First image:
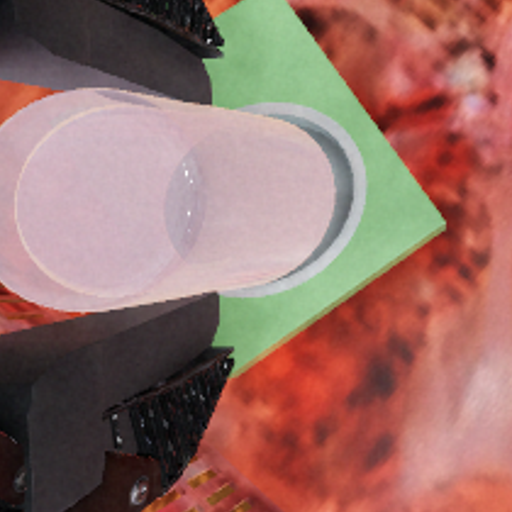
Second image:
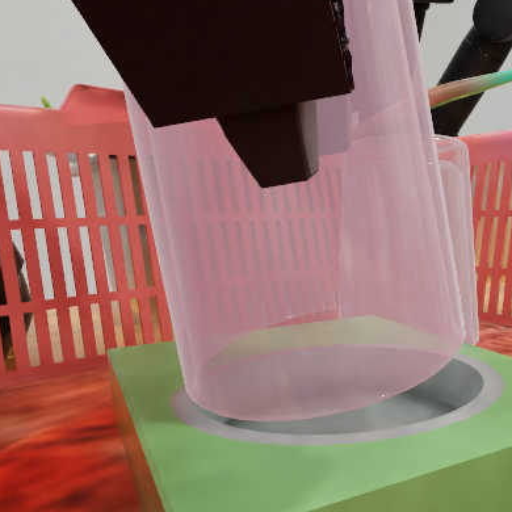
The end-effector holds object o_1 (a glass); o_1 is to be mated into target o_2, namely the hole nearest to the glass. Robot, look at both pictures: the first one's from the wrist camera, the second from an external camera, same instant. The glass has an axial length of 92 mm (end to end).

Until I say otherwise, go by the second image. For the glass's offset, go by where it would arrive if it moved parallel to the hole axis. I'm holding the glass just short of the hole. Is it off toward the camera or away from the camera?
It's off toward the camera.
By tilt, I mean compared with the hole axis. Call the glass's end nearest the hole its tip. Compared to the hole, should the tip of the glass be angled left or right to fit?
Left.
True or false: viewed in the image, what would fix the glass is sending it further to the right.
True
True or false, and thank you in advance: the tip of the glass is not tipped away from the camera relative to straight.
False
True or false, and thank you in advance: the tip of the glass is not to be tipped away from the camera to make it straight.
True
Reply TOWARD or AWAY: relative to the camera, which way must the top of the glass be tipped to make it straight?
AWAY
